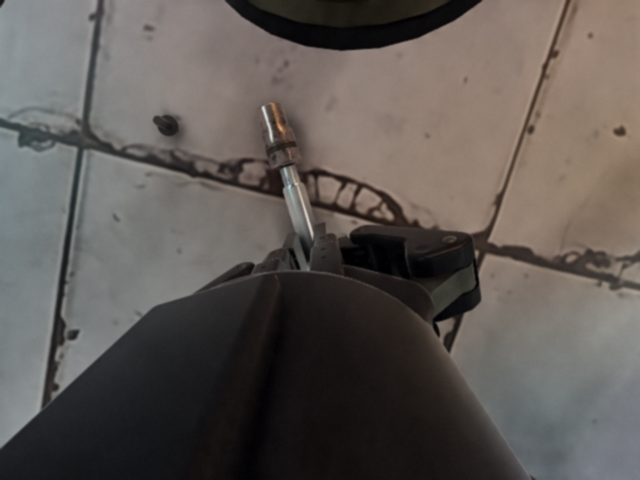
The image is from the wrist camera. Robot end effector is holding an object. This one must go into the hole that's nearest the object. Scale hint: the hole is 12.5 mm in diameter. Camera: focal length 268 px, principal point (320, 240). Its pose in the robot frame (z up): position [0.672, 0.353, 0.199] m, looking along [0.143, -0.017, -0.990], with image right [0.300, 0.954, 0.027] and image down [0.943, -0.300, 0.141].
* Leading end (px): (287, 168)
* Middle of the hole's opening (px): (286, 165)
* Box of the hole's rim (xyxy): [278, 162, 295, 168]
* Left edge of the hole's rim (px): (278, 168)
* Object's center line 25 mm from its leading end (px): (298, 204)
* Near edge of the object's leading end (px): (287, 166)
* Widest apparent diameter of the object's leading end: 16 px
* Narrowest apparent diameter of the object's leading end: 4 px
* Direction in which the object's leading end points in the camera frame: [-0.29, -0.95, -0.06]
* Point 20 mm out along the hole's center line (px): (296, 193)
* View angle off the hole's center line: 81°
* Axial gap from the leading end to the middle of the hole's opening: 2.4 mm
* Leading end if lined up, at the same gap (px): (288, 168)
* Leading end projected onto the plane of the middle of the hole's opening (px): (286, 164)
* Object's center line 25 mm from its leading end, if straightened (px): (299, 204)
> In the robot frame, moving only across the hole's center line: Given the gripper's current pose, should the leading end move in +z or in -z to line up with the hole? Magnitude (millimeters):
Hard to tell from this view: probably between 14.0 mm -z and 3.0 mm +z. A closer look or another angle would help.
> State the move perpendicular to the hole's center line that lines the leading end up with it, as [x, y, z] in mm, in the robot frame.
[0.0, 0.0, -2.3]
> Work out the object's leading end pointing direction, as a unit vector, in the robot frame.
[-1.00, 0.01, -0.08]
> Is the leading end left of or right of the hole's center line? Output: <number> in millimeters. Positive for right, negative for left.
-0.1
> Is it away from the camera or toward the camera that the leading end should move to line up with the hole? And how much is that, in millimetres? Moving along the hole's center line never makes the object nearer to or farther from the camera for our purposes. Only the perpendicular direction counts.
Unclear from this view: somewhere between 3.0 mm toward and 15.0 mm away. A closer look or another angle would help.
